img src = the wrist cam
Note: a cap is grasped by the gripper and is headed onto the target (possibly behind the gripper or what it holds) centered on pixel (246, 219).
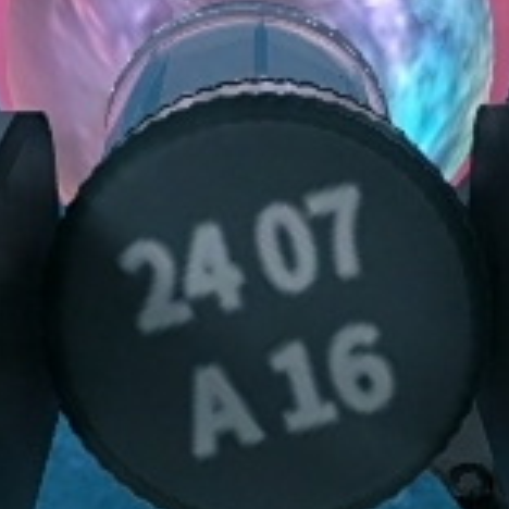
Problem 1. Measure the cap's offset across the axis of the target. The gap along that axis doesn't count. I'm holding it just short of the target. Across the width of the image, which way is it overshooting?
To the right.
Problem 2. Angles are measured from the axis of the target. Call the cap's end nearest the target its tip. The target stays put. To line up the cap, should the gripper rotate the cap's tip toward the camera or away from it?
Rotate the tip 18° toward the camera.
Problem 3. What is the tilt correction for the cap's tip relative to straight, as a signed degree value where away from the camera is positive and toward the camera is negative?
-18°
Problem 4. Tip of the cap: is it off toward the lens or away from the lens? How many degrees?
Away from the lens, 18°
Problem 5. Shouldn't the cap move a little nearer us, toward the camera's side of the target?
Yes
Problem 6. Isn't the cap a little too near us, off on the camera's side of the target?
No
